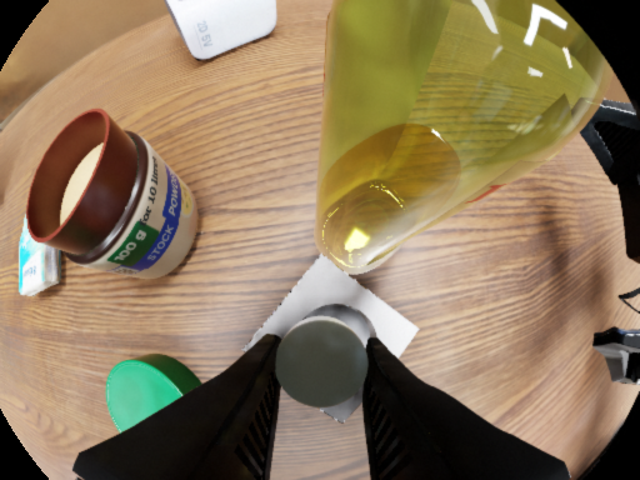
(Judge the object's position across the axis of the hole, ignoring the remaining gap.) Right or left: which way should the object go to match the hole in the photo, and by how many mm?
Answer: Right, 6.6 mm

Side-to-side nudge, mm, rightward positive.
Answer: 6.6 mm

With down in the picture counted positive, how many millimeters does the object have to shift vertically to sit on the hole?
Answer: -3.7 mm
